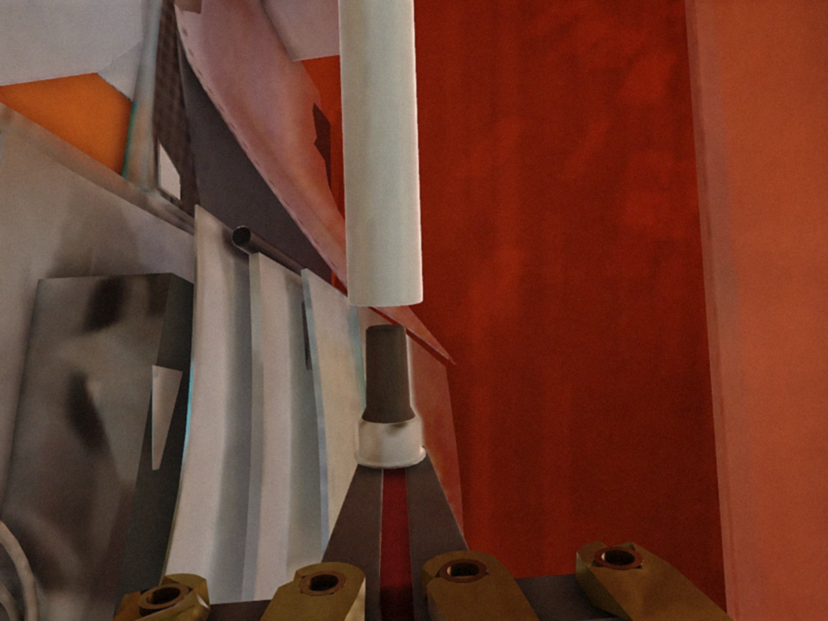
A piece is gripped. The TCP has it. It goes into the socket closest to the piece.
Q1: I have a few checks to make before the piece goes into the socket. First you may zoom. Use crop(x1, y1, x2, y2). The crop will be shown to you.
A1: crop(290, 230, 540, 480)
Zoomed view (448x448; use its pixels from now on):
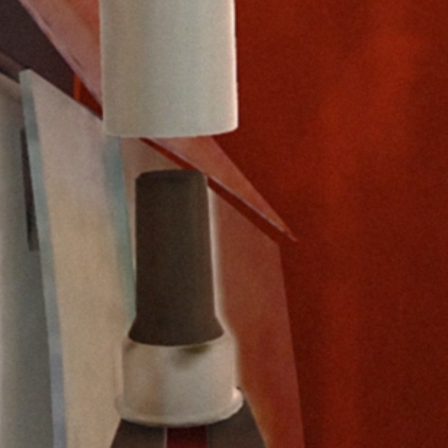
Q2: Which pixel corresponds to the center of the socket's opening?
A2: [170, 129]
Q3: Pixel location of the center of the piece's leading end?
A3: [170, 173]
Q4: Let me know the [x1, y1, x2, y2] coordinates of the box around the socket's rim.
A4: [112, 123, 228, 136]
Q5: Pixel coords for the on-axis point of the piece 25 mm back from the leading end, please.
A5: [178, 385]
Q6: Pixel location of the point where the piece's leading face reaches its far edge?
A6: [170, 168]
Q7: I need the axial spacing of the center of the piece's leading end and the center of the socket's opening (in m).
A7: 0.005 m
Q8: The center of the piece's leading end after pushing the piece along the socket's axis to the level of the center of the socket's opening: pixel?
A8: [168, 127]
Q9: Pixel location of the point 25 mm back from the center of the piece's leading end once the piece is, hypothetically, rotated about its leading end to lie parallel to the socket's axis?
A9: [179, 385]
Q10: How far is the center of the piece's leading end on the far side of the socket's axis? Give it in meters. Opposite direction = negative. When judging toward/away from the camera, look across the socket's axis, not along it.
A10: 0.002
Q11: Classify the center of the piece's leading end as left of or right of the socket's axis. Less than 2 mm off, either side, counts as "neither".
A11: neither
